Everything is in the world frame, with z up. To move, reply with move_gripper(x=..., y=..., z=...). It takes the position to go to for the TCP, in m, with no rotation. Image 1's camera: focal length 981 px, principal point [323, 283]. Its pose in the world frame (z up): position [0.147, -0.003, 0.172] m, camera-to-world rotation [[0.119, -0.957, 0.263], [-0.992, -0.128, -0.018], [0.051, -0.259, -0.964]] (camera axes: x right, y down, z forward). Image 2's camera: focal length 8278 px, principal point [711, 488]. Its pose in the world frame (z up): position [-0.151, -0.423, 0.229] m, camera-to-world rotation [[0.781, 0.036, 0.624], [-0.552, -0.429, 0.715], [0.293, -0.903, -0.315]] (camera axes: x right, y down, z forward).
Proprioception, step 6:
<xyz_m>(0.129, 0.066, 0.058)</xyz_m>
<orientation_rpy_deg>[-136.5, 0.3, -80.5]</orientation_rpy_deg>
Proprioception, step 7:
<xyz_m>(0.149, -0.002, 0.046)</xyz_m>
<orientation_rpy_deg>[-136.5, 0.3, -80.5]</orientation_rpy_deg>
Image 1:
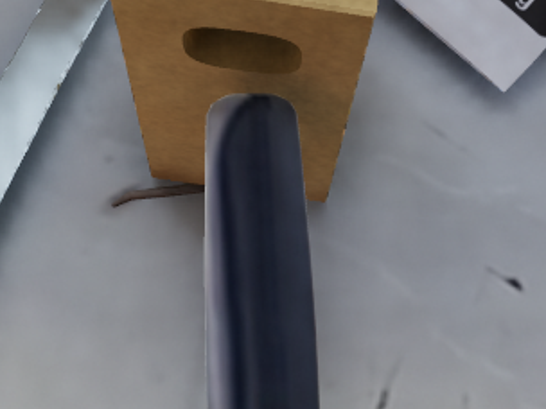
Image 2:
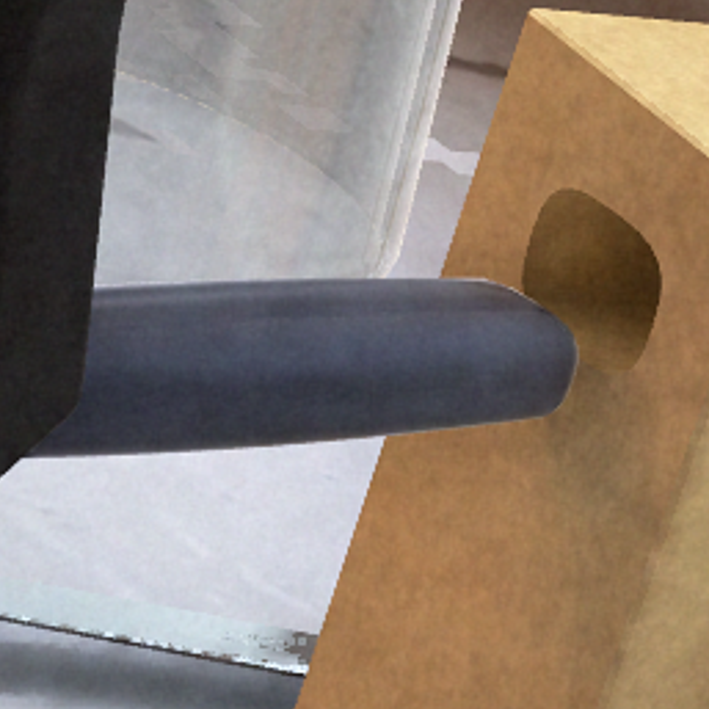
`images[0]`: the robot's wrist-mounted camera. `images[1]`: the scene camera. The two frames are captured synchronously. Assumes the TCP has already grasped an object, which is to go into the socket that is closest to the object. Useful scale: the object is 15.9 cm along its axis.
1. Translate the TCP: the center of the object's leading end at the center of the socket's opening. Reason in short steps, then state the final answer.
Now at (0.149, -0.002, 0.046)
Move by (0.004, 0.002, 0.005)
x: 0.149 + 0.004 = 0.153
y: -0.002 + 0.002 = 0.000
z: 0.046 + 0.005 = 0.051
Final answer: move_gripper(x=0.153, y=0.000, z=0.051)
